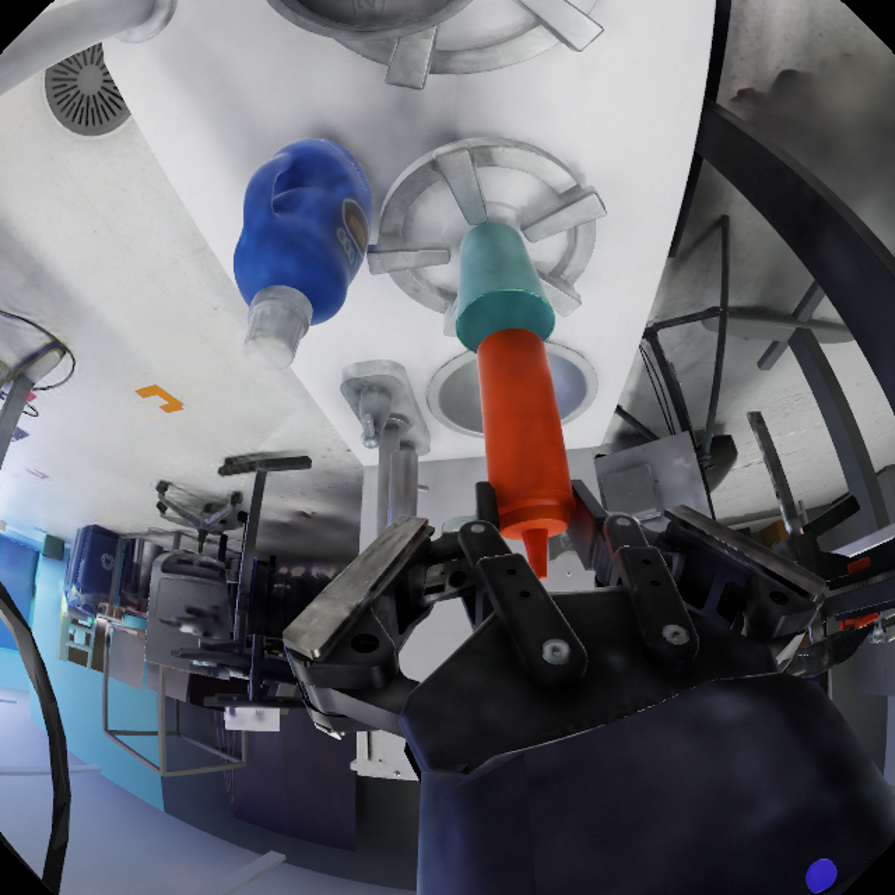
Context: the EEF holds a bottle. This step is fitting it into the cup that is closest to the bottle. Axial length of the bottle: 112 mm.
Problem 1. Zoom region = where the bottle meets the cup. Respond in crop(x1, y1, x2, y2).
crop(290, 240, 690, 640)
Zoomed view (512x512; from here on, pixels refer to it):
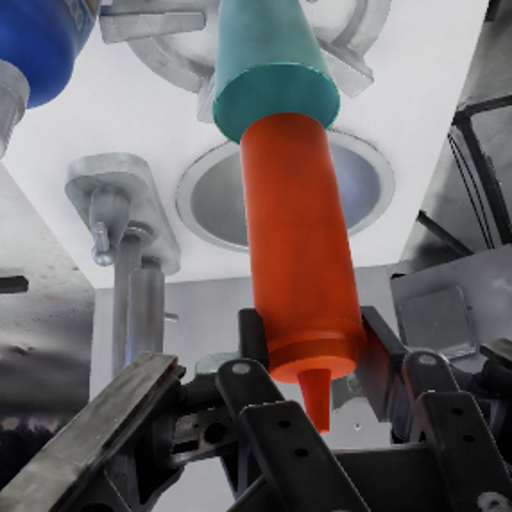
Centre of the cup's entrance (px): [276, 110]
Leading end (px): [283, 142]
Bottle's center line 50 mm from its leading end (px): [299, 251]
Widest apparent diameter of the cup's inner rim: 123 px
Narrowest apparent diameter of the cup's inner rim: 84 px
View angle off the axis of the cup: 47 degrees
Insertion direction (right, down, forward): [-0.02, -0.89, 0.46]
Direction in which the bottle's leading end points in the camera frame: [-0.02, -0.87, 0.49]
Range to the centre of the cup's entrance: 20.0 cm
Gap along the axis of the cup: 0.4 cm
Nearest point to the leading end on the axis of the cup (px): [278, 117]
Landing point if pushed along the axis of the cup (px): [282, 134]
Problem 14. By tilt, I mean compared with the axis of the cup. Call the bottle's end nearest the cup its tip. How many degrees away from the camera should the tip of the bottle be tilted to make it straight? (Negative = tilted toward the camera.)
-2°
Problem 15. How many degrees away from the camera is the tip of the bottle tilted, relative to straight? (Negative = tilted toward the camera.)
2°
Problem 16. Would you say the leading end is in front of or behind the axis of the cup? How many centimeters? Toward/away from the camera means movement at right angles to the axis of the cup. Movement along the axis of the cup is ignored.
Behind, 1.5 cm
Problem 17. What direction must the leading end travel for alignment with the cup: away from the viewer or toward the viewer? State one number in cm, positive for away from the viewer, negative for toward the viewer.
-1.5
